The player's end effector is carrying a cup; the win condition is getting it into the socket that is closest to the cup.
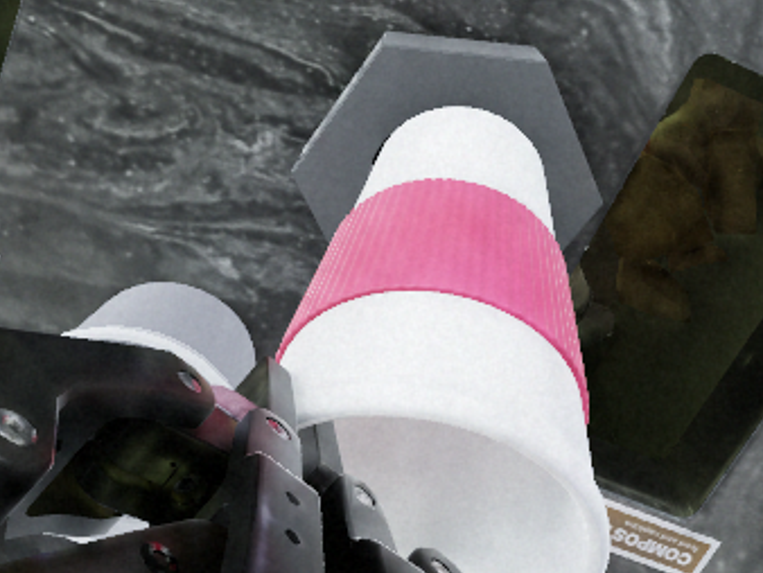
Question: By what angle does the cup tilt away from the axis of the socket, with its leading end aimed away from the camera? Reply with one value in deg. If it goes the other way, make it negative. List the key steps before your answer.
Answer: If it were straight, the cup would be seen about 19° from end-on
It's seen about 32° from end-on
Its back end leans 32 - 19 = 13° farther from the camera, so its leading end points closer to the camera
=> -13
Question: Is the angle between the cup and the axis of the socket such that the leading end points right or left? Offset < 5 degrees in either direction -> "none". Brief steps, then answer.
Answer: Leading end at (459, 180)
50 mm back along its center line: (449, 254)
If it were straight, that would be at (466, 226)
The difference has a component of 20.2 px left
At about 2.9 px/mm, that's 20.2 / 2.9 = 7.0 mm
Its back end leans asin(7.0 / 50) = 8° that way, so its leading end points right
=> right
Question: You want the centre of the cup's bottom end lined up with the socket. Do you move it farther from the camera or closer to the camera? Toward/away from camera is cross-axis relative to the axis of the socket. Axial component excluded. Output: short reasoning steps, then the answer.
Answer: Leading end at (459, 180), socket at (448, 188)
Gap along the axis ≈ 29.1 mm
Pushed straight in, it lands at (457, 159)
Its miss has a component of 27.7 px closer to the camera
Scale that way ≈ 2.15 px/mm
Offset = 27.7 / 2.15 = 12.9 mm
=> farther
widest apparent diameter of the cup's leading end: 166 px
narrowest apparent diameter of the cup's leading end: 141 px
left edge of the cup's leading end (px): (378, 183)
